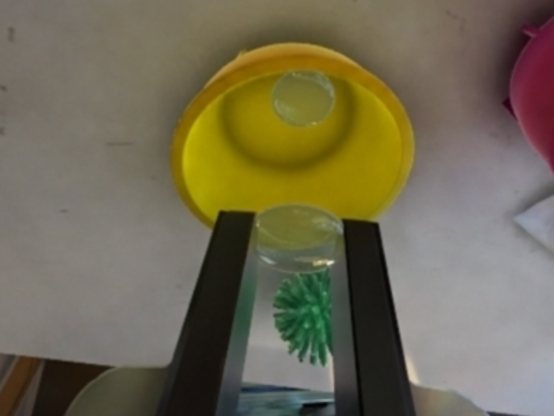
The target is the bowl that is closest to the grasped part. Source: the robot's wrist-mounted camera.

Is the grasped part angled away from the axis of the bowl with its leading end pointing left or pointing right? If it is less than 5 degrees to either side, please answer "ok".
right
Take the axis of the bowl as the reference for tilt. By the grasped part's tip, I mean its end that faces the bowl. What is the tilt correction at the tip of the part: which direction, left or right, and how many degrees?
Left, 9°
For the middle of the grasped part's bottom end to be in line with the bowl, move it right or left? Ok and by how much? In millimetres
1 mm right
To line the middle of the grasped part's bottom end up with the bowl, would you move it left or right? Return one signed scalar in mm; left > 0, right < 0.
-1
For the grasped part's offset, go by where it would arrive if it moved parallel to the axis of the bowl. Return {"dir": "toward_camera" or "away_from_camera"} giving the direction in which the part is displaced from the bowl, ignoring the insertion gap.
{"dir": "away_from_camera"}
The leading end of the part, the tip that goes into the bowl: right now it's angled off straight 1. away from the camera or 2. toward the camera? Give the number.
2
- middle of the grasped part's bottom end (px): (298, 226)
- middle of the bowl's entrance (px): (294, 172)
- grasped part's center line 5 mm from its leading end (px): (296, 249)
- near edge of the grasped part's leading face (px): (293, 198)
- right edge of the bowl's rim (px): (402, 158)
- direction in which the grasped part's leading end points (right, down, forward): [0.06, -0.66, 0.75]
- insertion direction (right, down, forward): [-0.08, -0.52, 0.85]
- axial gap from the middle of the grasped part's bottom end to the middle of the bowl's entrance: 15 mm
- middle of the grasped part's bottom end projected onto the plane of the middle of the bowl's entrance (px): (292, 179)
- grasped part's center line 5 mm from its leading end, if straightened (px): (300, 246)
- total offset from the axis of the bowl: 2 mm
